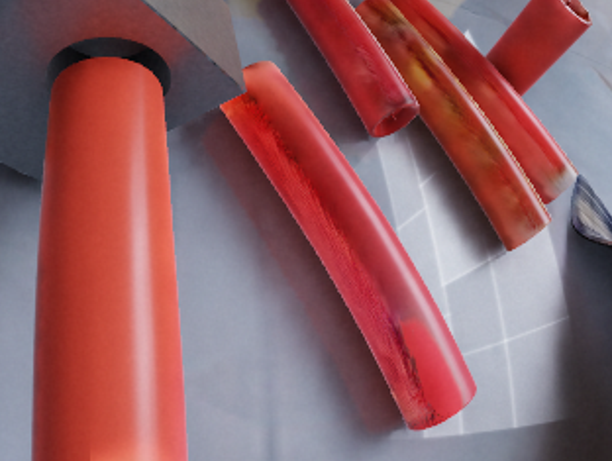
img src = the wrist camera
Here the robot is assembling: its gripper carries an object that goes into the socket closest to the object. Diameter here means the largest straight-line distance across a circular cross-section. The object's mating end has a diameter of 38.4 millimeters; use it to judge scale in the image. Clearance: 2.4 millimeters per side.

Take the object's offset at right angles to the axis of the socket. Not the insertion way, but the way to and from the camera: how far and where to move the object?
2.8 mm closer to the camera
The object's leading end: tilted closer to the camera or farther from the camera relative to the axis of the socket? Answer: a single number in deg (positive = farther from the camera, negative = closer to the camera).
1.0
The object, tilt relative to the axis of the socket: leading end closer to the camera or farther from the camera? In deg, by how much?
farther, 1.0 degrees
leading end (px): (106, 94)
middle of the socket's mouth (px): (108, 82)
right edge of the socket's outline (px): (170, 84)
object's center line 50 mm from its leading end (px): (104, 226)
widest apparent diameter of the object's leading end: 111 px
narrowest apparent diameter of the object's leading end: 73 px
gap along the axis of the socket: 3.3 mm
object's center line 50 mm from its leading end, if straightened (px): (103, 228)
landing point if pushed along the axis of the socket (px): (107, 87)
